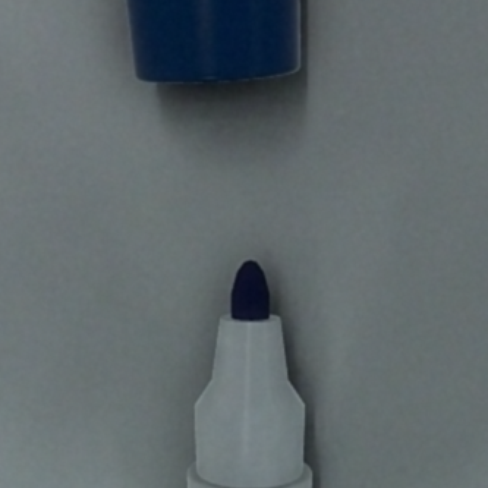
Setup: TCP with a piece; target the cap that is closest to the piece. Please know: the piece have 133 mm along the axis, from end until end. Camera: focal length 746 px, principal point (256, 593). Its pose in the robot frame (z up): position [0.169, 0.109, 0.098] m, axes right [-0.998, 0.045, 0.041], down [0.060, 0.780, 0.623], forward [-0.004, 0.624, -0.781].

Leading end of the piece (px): (250, 259)
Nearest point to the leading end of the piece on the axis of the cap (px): (228, 254)
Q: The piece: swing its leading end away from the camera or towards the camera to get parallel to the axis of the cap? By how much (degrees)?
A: Towards, 10.0°
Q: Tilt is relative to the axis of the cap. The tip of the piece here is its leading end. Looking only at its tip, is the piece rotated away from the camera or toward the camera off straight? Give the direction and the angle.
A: Away from the camera, 10.0°
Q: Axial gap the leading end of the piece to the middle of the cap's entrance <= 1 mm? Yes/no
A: No
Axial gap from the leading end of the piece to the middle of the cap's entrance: 16.6 mm
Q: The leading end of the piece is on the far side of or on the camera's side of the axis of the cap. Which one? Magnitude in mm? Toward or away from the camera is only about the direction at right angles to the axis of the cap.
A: Camera's side, 2.8 mm
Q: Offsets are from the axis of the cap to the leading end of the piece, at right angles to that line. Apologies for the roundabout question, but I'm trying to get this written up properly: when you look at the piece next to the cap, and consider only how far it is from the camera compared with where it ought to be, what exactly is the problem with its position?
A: It's too close to the camera
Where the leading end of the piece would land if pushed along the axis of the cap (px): (241, 75)
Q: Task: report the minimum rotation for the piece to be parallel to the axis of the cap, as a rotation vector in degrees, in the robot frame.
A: [-10, 0, 3]
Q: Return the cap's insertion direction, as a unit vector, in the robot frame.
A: [0.00, -1.00, 0.00]
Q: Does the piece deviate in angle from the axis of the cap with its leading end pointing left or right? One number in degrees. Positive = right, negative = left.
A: +3.3
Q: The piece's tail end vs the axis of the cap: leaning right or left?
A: Left
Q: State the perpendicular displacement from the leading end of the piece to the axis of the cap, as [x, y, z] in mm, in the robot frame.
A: [2.3, 0.0, -2.9]
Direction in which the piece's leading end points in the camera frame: [0.01, -0.88, -0.48]
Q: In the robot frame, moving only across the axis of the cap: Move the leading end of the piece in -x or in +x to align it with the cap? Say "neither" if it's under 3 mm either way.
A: neither
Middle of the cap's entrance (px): (217, 74)
